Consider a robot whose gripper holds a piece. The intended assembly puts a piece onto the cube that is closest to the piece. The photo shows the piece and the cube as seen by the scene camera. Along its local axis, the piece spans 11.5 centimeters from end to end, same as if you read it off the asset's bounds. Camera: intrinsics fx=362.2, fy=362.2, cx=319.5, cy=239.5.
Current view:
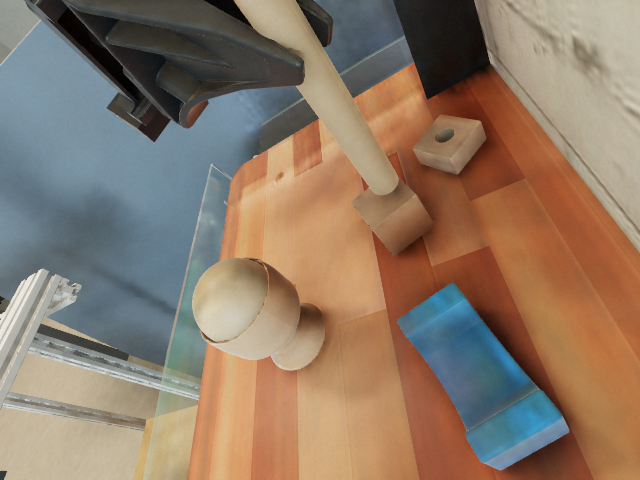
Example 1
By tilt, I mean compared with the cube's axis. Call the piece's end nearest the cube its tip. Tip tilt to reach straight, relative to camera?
10° toward the camera.

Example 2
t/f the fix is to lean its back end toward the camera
false

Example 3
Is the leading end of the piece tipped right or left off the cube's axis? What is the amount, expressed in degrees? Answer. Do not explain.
1° left

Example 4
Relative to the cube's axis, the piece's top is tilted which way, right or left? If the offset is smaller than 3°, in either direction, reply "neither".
neither

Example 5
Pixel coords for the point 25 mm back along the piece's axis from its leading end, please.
[367, 155]

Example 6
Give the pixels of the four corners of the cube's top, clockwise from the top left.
[350, 201], [390, 169], [417, 194], [371, 230]

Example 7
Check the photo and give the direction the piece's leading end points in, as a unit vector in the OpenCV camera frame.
[0.47, 0.40, 0.79]

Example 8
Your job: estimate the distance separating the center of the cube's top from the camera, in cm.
20.3 cm

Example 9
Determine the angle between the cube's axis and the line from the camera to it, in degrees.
46

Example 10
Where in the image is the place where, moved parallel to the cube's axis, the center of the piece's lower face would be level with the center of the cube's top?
[390, 191]

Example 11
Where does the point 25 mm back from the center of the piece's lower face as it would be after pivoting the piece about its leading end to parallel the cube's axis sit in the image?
[363, 151]
